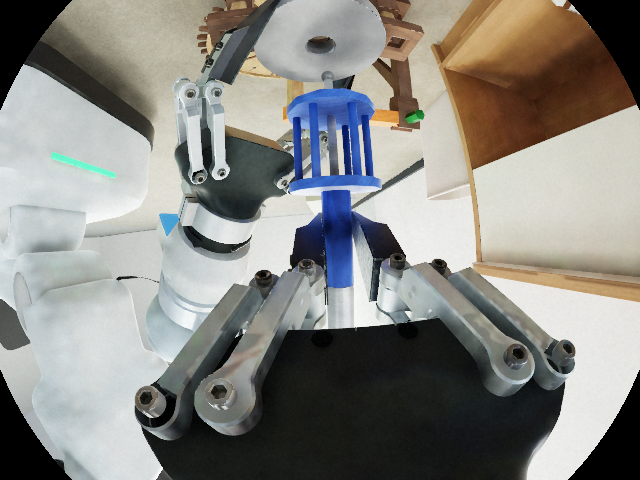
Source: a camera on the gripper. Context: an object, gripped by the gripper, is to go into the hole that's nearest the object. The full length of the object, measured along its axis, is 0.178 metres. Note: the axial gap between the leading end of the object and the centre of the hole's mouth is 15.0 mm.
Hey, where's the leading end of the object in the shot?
(327, 71)
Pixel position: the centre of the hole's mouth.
(320, 46)
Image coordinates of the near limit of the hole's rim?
(319, 36)
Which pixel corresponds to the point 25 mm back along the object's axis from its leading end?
(330, 105)
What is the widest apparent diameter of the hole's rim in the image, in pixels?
29
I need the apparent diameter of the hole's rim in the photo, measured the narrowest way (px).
19
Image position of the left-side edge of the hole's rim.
(306, 47)
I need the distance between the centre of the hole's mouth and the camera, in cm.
16.0 cm
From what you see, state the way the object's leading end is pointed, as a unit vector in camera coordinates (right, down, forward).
[-0.05, -0.99, -0.11]
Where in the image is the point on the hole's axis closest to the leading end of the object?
(322, 62)
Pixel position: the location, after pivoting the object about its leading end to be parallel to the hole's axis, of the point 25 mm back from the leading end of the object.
(331, 103)
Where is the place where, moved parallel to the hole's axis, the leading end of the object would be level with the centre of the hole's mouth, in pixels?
(325, 55)
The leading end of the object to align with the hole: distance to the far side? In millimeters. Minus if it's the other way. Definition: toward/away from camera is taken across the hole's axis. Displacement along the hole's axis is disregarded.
-9
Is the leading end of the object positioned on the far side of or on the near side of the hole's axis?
Far side
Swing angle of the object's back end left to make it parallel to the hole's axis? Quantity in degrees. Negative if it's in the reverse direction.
-2
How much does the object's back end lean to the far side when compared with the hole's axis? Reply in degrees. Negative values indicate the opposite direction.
6
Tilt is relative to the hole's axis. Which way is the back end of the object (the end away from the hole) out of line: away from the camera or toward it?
Away from the camera
